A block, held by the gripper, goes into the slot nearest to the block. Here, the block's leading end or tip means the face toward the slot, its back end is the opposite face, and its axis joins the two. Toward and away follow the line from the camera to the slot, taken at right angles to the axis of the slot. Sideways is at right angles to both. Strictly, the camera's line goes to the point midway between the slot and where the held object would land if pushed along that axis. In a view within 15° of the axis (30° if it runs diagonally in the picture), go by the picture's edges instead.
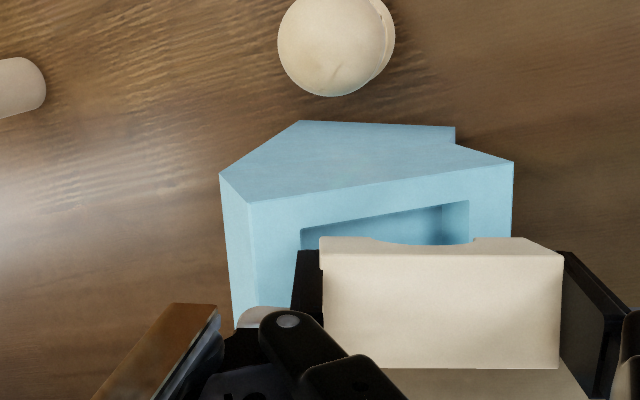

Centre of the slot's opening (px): (389, 256)
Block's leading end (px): (421, 284)
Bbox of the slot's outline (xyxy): [299, 199, 469, 316]
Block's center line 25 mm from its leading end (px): (437, 308)

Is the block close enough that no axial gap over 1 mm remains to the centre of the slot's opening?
No
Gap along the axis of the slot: 23 mm
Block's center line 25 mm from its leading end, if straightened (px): (469, 321)
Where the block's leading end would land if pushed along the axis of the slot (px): (386, 258)

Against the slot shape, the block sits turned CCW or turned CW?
CW

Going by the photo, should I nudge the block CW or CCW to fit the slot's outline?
Nudge it 5° CCW.

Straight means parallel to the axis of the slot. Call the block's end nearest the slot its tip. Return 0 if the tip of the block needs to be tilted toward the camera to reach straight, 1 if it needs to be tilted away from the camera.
0

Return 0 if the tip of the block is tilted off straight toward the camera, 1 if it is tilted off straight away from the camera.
1

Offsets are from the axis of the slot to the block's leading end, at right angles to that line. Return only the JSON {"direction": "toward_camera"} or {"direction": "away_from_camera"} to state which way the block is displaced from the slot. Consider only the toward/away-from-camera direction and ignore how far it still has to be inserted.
{"direction": "toward_camera"}

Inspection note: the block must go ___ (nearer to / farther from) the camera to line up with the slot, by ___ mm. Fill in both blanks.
Farther from, 1 mm
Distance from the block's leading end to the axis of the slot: 2 mm
